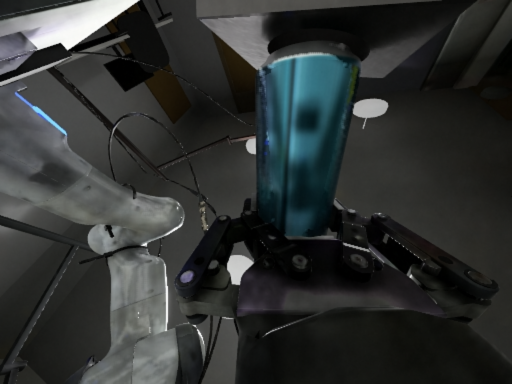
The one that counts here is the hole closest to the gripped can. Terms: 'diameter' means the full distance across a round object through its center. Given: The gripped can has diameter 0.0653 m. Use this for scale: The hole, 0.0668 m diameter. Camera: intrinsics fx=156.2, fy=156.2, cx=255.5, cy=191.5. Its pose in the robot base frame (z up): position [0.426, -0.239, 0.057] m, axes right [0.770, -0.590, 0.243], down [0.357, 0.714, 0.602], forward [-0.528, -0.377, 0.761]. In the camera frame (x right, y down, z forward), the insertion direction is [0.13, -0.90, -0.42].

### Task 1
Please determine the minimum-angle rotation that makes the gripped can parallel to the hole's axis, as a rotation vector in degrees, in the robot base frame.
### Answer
[-4, -6, 4]
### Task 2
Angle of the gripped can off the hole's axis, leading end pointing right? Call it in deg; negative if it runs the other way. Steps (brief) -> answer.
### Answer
Leading end at [305, 59]
50 mm back along its center line: [298, 141]
If it were straight, that would be at [288, 140]
The difference has a component of 9.2 px right
At about 1.31 px/mm, that's 9.2 / 1.31 = 7.0 mm
Its rear end leans asin(7.0 / 50) = 8° that way, so its leading end points left
=> -8
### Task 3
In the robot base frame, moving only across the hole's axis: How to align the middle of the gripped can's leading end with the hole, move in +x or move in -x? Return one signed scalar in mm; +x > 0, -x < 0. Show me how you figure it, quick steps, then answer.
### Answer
Move right ≈ 5.1 mm, along [0.90, -0.36, 0.24]
Move away from the camera ≈ 14.6 mm, along [-0.43, -0.75, 0.50]
x: 5.1 × 0.9 + 14.6 × -0.43 = -1.7 mm
=> -1.7
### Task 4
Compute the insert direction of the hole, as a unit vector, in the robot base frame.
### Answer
[0.00, -0.56, -0.83]
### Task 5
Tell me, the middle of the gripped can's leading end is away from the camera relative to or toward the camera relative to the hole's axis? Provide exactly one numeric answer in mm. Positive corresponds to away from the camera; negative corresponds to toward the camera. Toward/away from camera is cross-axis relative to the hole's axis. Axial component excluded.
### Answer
-14.6
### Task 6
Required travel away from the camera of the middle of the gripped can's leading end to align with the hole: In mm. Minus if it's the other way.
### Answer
14.6
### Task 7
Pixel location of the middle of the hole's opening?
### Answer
[314, 54]
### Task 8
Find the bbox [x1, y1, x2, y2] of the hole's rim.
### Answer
[267, 28, 369, 69]
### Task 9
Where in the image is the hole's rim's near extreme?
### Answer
[321, 28]
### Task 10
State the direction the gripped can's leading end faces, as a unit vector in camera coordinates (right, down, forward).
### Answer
[-0.01, -0.92, -0.40]
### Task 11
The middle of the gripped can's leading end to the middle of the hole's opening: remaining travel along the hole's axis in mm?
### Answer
7.3 mm
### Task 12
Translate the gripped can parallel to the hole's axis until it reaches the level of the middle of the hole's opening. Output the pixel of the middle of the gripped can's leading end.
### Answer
[308, 44]
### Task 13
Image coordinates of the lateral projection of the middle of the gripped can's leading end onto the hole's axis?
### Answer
[311, 67]
